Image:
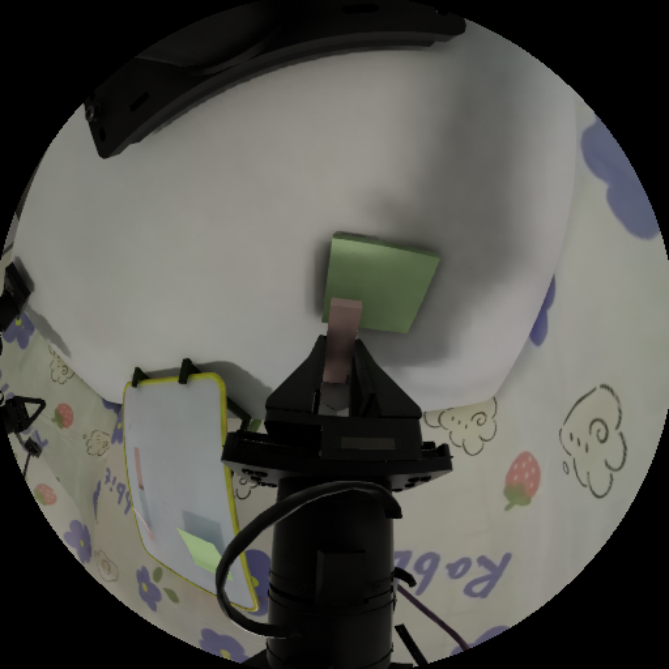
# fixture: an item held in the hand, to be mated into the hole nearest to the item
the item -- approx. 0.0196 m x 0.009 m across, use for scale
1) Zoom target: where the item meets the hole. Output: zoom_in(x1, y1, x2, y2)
zoom_in(270, 290, 410, 430)
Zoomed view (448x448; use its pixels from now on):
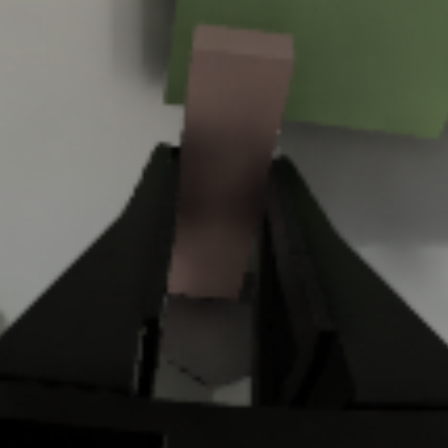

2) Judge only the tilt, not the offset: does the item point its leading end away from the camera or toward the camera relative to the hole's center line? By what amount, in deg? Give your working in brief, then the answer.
Leading end at (201, 283)
50 mm back along its center line: (226, 140)
If it were straight, that would be at (227, 154)
The difference has a component of 13.9 px away from the camera
At about 3.34 px/mm, that's 13.9 / 3.34 = 4.2 mm
Its back end leans asin(4.2 / 50) = 5° that way, so its leading end points toward the camera
Answer: Toward, 5°

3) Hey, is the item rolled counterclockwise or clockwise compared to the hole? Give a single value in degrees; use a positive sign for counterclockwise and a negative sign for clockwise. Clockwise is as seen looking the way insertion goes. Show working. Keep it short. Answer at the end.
Across its leading end, its midline runs from (164, 279) to (238, 286)
Matched to the hole, that would run from (164, 279) to (238, 287)
So it's rolled about 1° counterclockwise
Answer: 1

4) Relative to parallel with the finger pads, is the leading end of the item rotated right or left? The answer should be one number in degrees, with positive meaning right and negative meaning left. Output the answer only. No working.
0

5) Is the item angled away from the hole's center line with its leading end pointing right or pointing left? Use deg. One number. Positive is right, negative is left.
1

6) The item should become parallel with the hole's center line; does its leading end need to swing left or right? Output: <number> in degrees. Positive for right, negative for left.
-1

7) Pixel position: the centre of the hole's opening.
(219, 284)

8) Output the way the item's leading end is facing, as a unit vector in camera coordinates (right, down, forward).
[-0.11, 0.75, 0.65]

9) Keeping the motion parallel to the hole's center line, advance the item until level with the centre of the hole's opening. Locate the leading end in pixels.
(200, 287)
